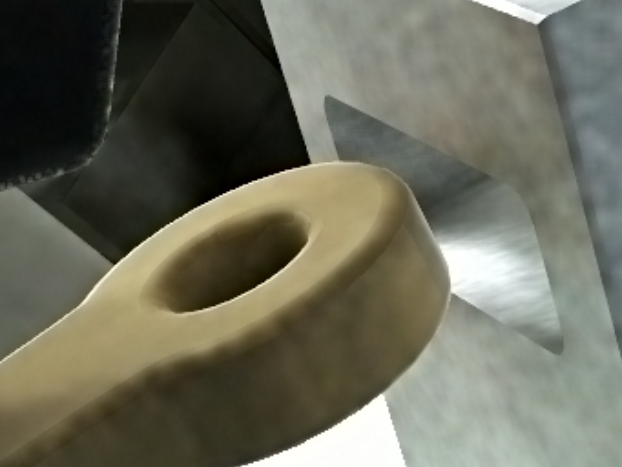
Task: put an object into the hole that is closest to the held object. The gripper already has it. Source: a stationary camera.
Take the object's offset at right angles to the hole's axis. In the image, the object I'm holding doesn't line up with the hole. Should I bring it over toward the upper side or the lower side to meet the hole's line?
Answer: lower
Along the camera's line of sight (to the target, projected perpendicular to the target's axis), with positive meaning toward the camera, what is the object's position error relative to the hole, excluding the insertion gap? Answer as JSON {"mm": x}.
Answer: {"mm": 3}
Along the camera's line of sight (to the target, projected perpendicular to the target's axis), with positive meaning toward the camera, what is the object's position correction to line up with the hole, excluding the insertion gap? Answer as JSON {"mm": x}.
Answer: {"mm": -3}
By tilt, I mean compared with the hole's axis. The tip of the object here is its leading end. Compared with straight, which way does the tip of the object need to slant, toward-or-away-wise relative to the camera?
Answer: Away from the camera
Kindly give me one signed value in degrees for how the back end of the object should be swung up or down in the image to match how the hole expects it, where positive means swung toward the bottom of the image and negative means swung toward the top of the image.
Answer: -7°
